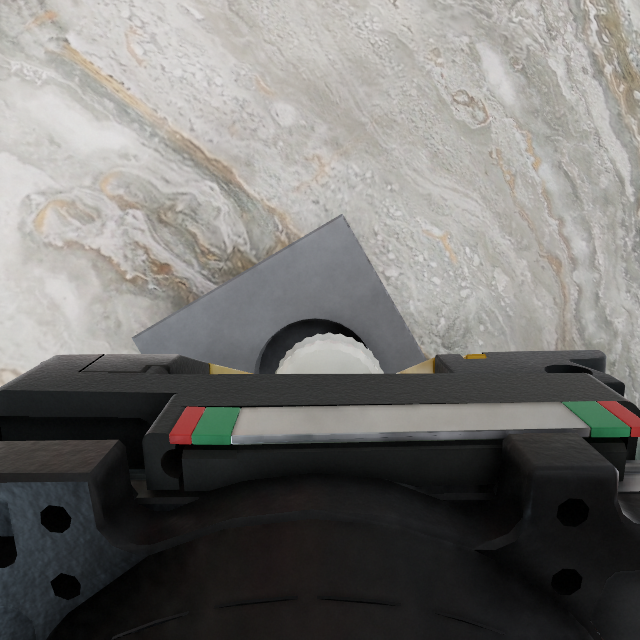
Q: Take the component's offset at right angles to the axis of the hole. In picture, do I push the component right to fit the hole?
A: No
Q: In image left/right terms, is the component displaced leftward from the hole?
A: No
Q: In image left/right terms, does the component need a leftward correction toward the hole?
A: Yes
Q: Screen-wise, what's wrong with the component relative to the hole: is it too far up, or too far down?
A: It's too far down on the screen.
